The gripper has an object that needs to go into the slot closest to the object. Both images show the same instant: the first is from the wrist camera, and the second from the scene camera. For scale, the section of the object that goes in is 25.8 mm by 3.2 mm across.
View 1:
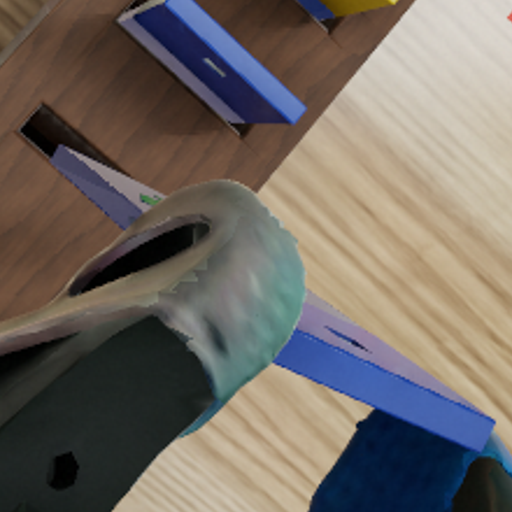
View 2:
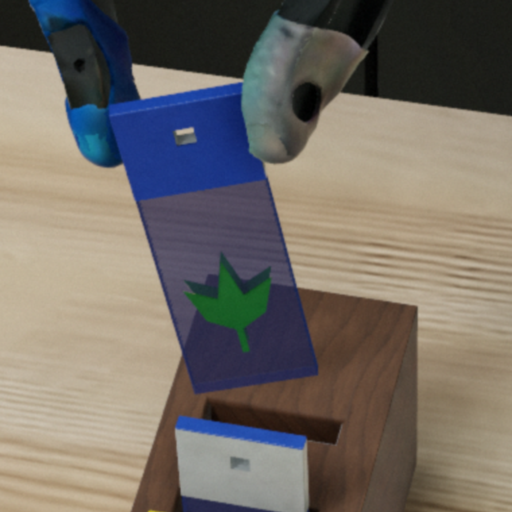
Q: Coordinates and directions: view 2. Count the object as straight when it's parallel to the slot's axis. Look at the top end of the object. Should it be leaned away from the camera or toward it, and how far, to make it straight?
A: Toward the camera, 6.4 degrees
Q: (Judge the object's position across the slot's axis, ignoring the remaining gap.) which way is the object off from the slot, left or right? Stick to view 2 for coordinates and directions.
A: left
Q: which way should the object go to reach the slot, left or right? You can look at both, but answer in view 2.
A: right
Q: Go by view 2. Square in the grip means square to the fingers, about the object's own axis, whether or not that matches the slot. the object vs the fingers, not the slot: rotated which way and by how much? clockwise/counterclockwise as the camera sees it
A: counterclockwise, 14.9°
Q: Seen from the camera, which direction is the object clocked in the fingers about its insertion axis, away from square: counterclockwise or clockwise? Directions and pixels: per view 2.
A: counterclockwise
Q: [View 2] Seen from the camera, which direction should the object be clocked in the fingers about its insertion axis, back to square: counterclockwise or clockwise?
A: clockwise
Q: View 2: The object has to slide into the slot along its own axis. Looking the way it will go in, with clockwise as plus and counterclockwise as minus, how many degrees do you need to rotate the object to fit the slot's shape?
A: +14.8°
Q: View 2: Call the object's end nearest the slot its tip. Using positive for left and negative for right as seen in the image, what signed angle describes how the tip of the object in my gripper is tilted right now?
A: -9.3°
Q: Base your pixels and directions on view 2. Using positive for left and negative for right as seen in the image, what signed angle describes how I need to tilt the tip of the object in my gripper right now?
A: 9.3°
